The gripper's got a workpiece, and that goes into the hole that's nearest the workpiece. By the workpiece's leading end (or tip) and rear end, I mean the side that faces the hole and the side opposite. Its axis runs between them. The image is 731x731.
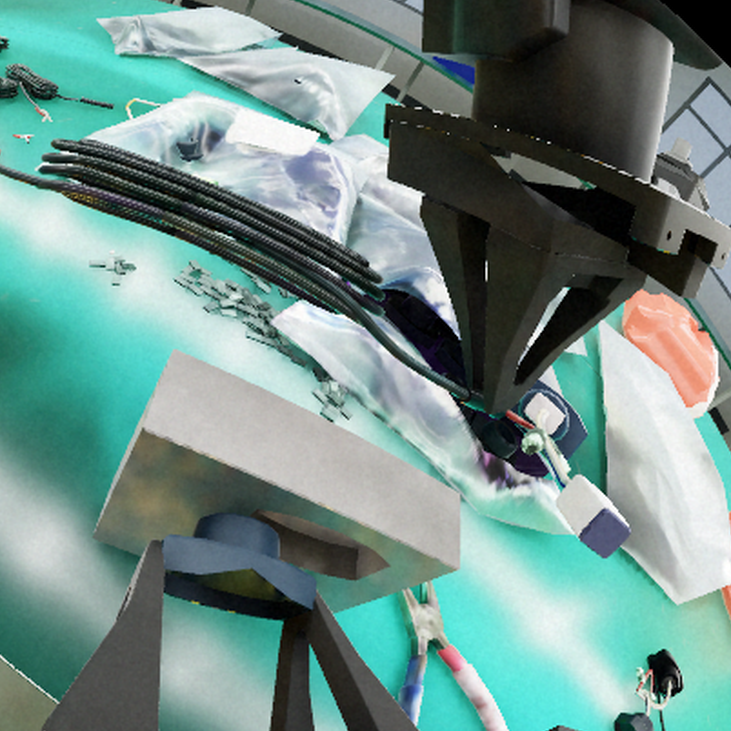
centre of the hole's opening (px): x=312, y=548
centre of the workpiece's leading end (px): x=238, y=529
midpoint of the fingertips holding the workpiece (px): x=229, y=573
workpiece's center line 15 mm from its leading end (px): x=231, y=572
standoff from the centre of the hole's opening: 0.46 cm
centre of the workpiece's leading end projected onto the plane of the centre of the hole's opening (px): x=241, y=517
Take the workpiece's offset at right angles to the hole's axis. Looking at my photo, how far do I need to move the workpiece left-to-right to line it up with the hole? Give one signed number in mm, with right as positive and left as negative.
+25.8 mm
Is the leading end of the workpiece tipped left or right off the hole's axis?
left
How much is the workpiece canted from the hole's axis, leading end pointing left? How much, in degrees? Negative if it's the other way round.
+4
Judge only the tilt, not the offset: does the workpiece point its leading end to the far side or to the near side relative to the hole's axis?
near side
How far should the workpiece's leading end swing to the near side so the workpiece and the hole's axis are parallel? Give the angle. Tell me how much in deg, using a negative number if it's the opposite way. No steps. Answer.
-2
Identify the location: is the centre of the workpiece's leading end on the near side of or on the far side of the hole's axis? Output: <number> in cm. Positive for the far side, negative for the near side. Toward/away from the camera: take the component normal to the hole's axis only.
-1.37
